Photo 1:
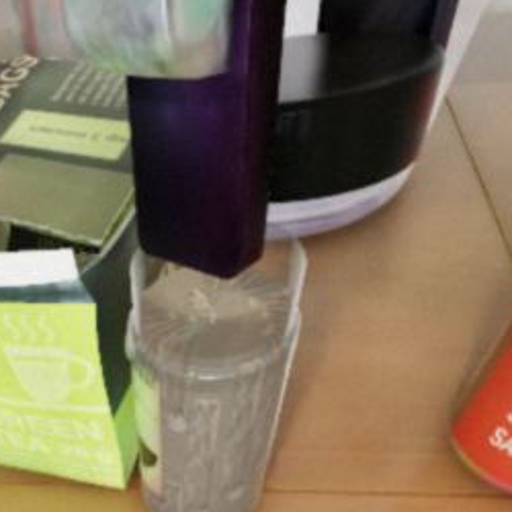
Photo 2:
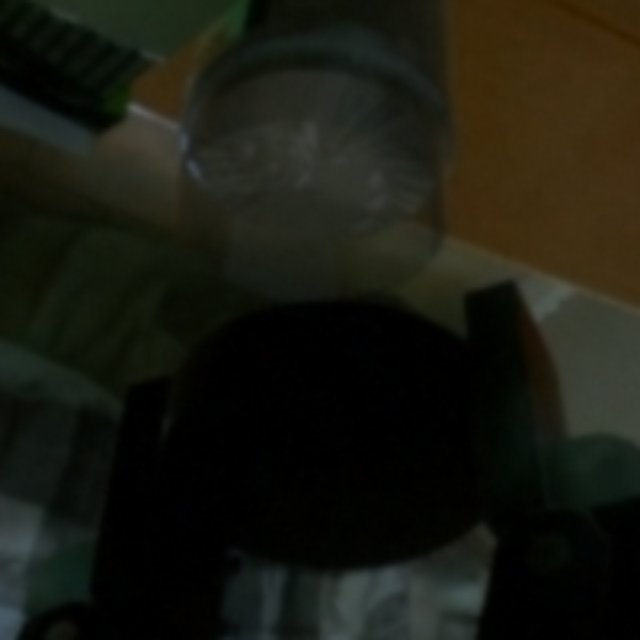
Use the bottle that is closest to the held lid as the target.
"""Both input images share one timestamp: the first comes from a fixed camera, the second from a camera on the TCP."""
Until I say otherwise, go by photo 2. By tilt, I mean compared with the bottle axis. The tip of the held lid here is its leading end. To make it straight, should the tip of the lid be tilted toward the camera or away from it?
The tip should be tilted 8.3° toward the camera.
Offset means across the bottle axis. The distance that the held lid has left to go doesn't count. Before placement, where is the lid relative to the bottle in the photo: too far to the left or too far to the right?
It's too far to the right.
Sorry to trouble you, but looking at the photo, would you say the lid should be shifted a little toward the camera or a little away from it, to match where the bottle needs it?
toward
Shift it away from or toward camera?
Toward
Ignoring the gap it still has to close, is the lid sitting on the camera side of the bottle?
No
